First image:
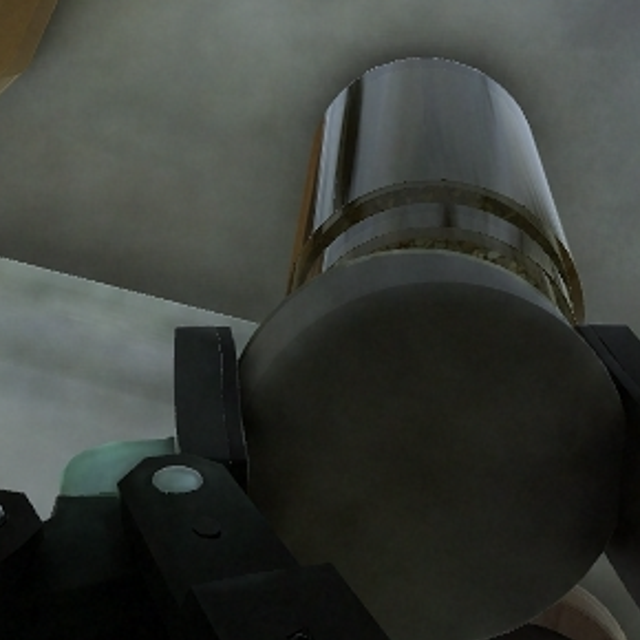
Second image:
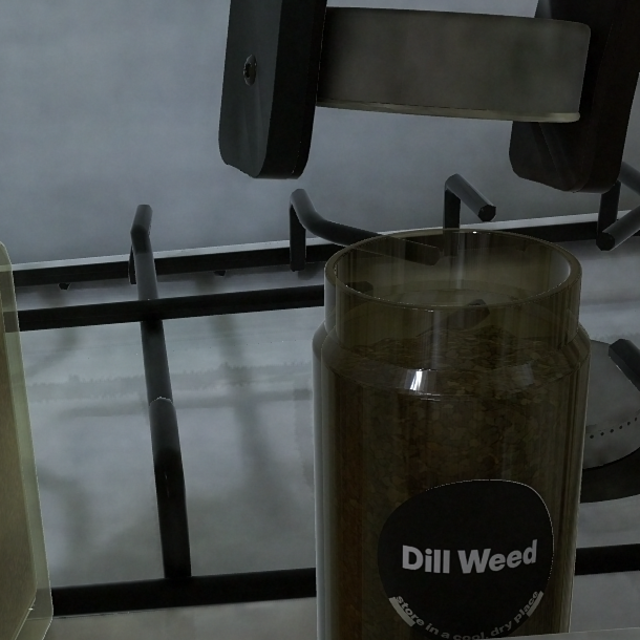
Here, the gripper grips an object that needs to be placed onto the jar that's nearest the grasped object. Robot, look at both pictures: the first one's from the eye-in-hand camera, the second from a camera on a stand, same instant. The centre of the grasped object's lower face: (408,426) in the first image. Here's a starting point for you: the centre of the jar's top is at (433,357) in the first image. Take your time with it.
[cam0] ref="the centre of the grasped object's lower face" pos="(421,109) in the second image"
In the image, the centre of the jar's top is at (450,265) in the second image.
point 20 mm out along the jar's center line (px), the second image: (453,139)
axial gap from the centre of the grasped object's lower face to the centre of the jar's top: 24 mm
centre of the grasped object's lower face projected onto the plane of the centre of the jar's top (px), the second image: (418,263)
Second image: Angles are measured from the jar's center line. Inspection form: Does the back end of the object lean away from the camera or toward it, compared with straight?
The back end leans 11° away from the camera.
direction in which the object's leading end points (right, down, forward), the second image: [-0.06, 0.96, 0.27]
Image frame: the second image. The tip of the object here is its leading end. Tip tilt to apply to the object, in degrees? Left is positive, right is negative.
-6°
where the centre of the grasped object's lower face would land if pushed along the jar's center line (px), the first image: (406,337)
